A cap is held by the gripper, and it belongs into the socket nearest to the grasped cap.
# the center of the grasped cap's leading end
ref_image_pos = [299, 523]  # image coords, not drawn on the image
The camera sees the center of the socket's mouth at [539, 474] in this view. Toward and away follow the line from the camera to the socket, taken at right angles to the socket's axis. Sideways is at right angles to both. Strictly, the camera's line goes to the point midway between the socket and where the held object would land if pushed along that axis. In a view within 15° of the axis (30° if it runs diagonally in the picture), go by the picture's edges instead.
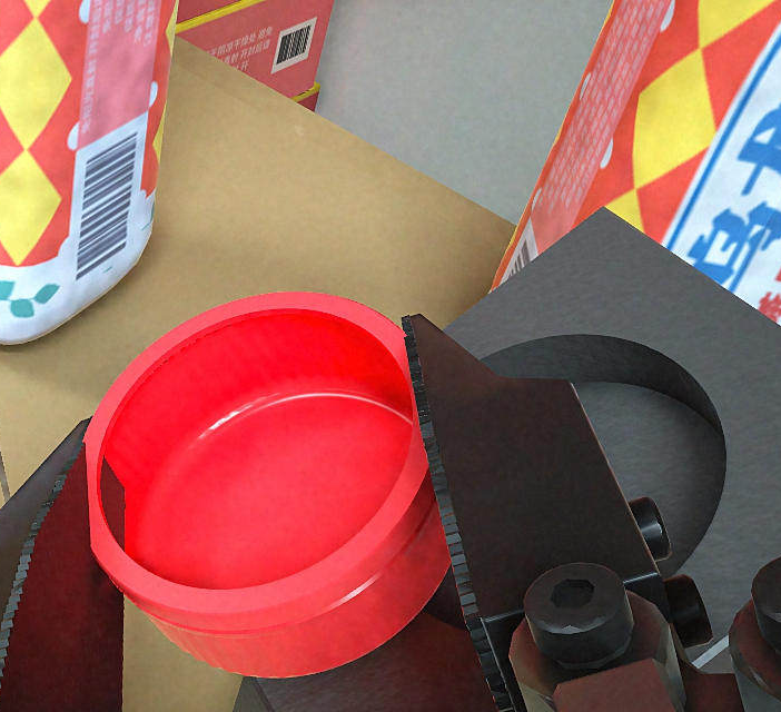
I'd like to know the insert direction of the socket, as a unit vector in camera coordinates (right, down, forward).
[0.46, 0.61, 0.65]
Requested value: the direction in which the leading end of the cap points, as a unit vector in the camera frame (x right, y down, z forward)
[0.31, 0.60, 0.74]
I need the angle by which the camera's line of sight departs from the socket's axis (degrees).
38.2 degrees
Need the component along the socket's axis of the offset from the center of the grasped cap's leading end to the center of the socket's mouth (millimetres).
19 mm
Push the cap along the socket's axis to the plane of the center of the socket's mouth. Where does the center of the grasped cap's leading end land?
[364, 601]
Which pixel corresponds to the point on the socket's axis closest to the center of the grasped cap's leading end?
[487, 385]
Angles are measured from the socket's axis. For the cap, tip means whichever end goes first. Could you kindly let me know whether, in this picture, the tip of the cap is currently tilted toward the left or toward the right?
The tip is tilted toward the left.
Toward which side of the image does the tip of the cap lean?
Left
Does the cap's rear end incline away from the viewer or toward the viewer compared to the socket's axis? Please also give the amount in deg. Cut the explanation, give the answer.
toward, 7.4 degrees
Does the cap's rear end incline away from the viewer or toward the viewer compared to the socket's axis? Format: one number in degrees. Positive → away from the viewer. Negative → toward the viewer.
-7.4
